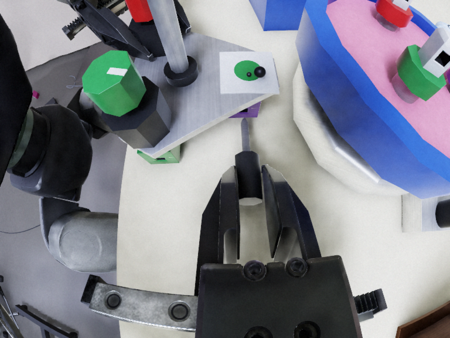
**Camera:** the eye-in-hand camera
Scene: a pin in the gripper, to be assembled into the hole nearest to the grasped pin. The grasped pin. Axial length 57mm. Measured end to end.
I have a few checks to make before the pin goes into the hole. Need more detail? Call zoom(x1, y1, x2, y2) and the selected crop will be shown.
zoom(180, 80, 280, 180)
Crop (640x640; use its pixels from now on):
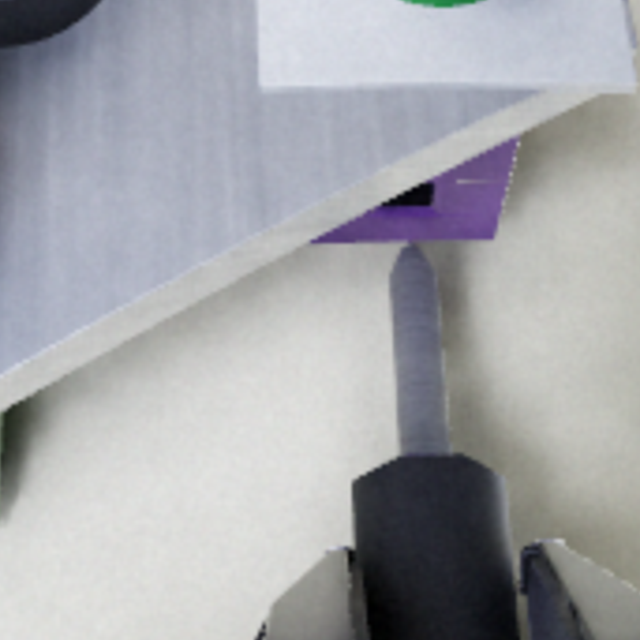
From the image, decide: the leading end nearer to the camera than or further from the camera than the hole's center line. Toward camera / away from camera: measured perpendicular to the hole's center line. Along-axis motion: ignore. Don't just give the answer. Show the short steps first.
Leading end at (410, 248), hole at (406, 198)
Gap along the axis ≈ 8.4 mm
Pushed straight in, it lands at (406, 179)
Its miss has a component of 18.5 px nearer to the camera
Scale that way ≈ 4.6 px/mm
Offset = 18.5 / 4.6 = 4.0 mm
Final answer: Nearer
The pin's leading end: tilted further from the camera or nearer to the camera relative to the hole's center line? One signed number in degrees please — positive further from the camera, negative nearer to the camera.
12
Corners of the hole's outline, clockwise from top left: (378, 184), (435, 183), (433, 211), (377, 213)
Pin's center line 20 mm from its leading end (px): (422, 407)
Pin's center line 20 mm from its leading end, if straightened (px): (421, 427)
